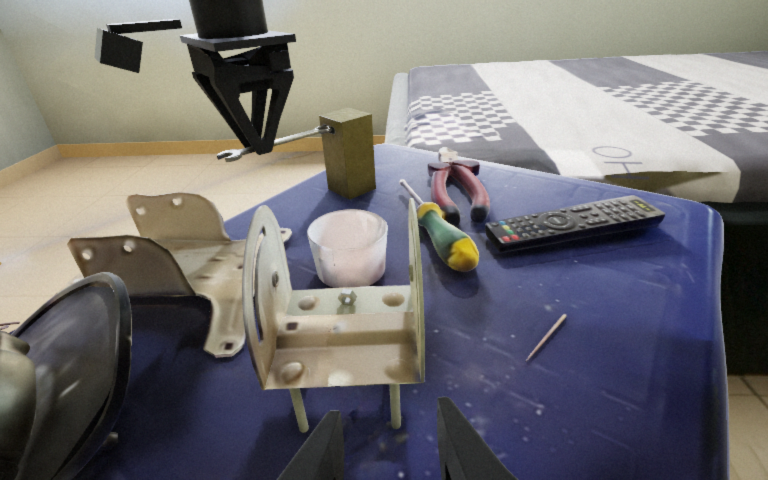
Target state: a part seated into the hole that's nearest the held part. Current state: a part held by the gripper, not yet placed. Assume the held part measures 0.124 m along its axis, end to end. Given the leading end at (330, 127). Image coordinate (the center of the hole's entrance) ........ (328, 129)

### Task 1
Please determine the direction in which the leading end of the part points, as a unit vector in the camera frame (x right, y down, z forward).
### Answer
[0.76, -0.37, 0.53]

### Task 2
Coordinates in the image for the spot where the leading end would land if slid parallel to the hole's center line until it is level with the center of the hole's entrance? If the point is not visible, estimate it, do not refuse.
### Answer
(330, 127)

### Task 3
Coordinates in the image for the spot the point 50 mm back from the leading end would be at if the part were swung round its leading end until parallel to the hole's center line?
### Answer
(289, 138)

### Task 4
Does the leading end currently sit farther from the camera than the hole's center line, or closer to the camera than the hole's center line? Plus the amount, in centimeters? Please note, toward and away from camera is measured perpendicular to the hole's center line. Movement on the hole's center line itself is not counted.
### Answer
closer, 0.4 cm

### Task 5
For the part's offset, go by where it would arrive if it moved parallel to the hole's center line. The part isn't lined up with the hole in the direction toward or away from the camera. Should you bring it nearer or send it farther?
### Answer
Farther

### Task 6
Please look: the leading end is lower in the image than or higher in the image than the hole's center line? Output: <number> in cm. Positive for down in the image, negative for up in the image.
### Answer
-0.1

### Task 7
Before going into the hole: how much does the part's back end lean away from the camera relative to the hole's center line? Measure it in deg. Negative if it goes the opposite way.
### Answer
+1

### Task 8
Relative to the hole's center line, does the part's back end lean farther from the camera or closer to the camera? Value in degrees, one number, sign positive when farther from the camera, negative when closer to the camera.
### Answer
+1
